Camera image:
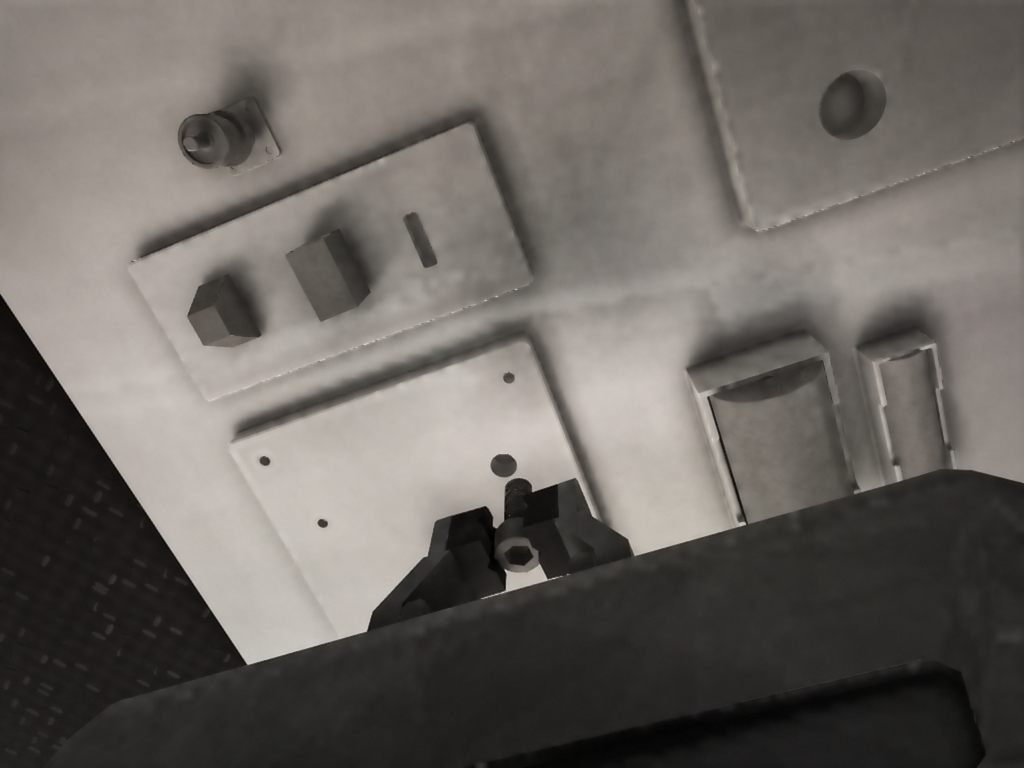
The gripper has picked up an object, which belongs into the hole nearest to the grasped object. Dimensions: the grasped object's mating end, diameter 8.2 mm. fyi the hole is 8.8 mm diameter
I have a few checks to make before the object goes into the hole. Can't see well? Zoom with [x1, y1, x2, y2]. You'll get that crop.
[410, 370, 640, 600]
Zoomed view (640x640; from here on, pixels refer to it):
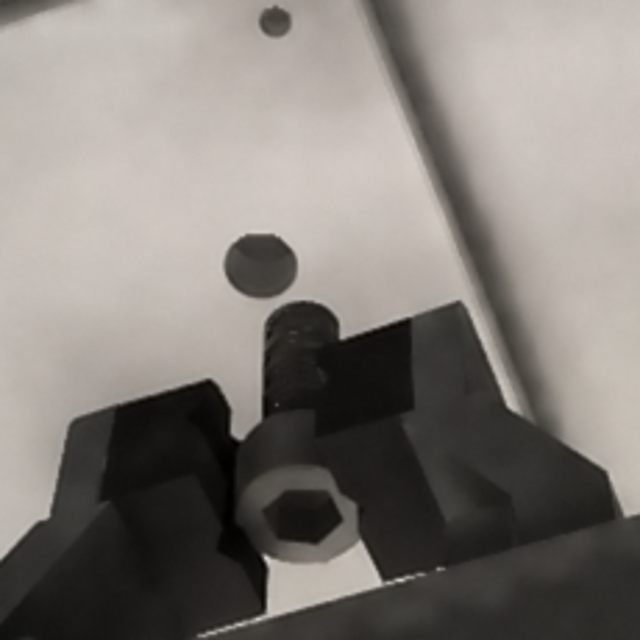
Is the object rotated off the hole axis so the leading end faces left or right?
left
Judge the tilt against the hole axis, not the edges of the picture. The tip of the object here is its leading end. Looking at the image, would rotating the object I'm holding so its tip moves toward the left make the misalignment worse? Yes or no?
Yes
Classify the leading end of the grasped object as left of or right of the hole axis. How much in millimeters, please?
right, 5.3 mm
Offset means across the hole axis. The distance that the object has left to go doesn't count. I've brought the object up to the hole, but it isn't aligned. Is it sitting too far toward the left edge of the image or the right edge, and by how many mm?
The right edge, 5.3 mm
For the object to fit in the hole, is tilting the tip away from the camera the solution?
Yes
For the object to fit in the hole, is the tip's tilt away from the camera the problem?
No
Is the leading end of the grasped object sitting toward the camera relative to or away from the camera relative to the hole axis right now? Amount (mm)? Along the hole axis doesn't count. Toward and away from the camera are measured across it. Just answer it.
toward, 8.4 mm
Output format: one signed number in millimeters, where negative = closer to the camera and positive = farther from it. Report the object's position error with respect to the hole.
-8.4
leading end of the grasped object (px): [301, 328]
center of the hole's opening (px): [260, 266]
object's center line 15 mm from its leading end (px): [302, 422]
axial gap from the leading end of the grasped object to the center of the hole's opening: 27.5 mm
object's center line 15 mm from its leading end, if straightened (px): [295, 406]
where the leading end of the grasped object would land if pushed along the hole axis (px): [311, 209]
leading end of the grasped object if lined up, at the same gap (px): [245, 390]
